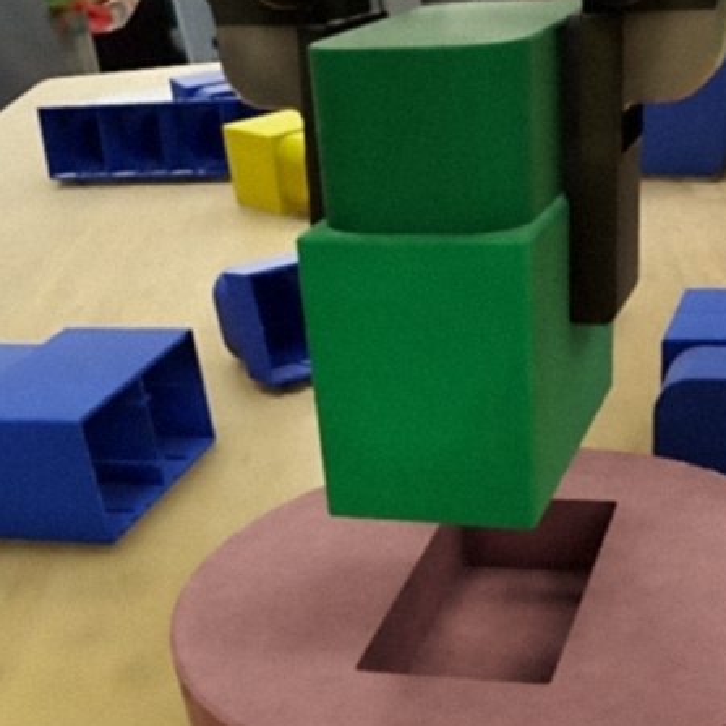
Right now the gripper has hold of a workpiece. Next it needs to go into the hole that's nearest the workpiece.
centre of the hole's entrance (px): (497, 578)
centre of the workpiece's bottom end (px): (484, 444)
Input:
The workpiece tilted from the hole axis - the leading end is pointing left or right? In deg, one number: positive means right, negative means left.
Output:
-2
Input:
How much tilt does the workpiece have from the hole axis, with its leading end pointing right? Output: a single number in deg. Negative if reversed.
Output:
-2
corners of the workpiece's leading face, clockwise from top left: (445, 378), (613, 384), (534, 530), (326, 516)
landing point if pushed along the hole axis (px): (494, 578)
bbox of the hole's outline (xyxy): [353, 495, 618, 685]
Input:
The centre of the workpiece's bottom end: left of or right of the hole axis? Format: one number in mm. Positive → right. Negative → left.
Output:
-0.6
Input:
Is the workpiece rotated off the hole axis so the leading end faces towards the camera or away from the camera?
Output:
towards
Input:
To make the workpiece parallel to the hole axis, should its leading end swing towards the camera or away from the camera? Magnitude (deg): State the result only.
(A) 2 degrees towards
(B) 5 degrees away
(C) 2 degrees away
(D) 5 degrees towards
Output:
C
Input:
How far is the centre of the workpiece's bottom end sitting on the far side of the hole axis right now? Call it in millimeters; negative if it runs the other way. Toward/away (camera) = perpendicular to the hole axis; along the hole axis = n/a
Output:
0.0
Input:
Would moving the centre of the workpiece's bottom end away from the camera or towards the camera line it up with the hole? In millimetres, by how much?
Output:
0.0 mm
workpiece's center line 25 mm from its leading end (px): (477, 280)
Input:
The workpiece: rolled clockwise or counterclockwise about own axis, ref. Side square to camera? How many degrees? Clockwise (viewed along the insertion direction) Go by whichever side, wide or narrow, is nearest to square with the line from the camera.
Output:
16 degrees clockwise
